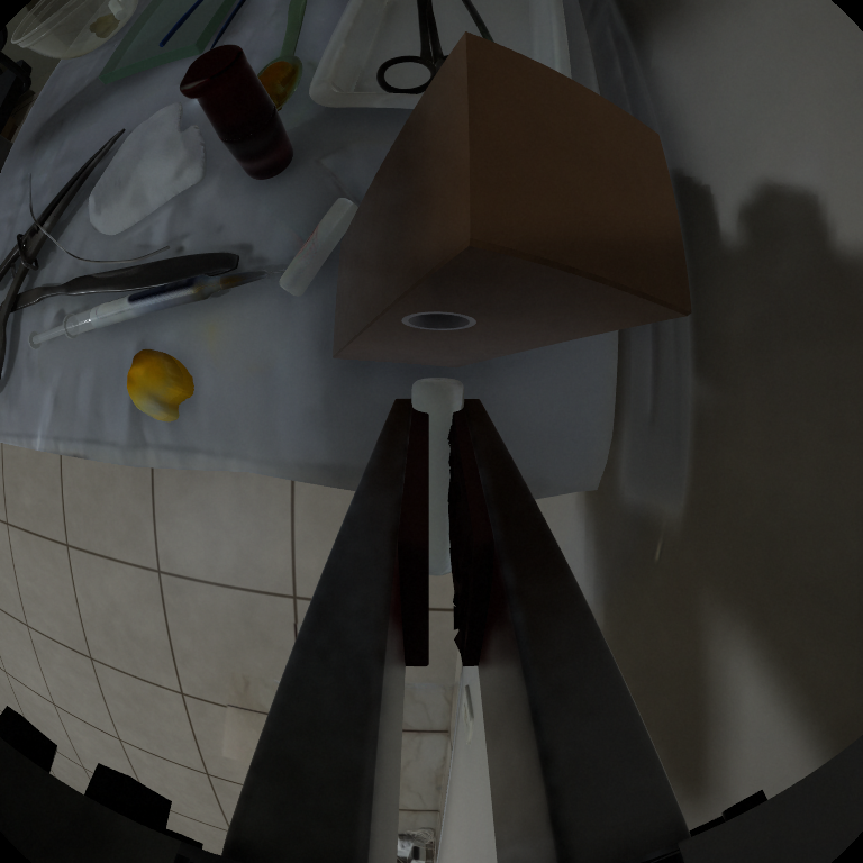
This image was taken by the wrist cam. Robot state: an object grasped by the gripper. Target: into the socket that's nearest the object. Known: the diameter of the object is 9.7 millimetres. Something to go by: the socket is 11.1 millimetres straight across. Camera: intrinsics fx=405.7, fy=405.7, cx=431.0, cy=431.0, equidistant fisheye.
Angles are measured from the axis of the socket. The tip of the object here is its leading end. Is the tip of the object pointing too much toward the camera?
Yes
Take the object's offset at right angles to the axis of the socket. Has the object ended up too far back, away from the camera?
Yes
